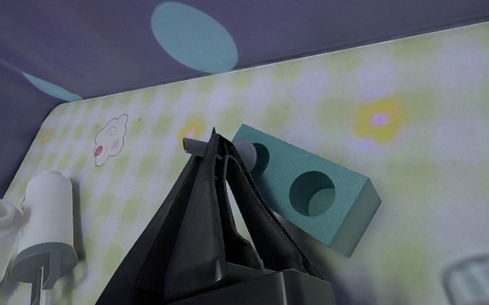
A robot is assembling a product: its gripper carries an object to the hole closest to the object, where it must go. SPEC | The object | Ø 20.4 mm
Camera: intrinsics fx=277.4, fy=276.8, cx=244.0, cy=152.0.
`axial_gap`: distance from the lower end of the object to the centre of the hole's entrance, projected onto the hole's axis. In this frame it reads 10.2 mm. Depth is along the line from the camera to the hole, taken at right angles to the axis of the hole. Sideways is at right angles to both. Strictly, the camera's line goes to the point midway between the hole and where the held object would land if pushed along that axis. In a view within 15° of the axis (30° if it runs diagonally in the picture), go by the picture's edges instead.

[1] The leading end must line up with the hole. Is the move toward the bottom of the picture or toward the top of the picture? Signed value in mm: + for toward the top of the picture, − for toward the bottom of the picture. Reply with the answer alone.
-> 2.2

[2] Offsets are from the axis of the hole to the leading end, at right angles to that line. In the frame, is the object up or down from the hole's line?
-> It's down from the line in the frame.

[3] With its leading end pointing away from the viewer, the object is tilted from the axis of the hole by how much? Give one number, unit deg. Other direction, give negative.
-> 11

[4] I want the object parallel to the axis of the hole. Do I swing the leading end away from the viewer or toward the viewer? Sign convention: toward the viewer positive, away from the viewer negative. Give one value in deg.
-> 11

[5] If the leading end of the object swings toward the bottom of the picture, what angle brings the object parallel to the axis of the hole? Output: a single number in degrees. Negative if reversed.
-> 13

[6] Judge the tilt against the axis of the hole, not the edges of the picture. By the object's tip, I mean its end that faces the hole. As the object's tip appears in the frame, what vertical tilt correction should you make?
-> Tip tilted down
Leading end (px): (241, 157)
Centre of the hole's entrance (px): (251, 160)
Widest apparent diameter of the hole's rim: 39 px
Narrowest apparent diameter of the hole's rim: 31 px
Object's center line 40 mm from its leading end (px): (193, 146)
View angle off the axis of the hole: 39 deg
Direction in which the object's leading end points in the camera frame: [0.51, 0.13, 0.85]
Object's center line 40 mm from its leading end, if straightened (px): (194, 122)
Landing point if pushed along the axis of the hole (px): (250, 164)
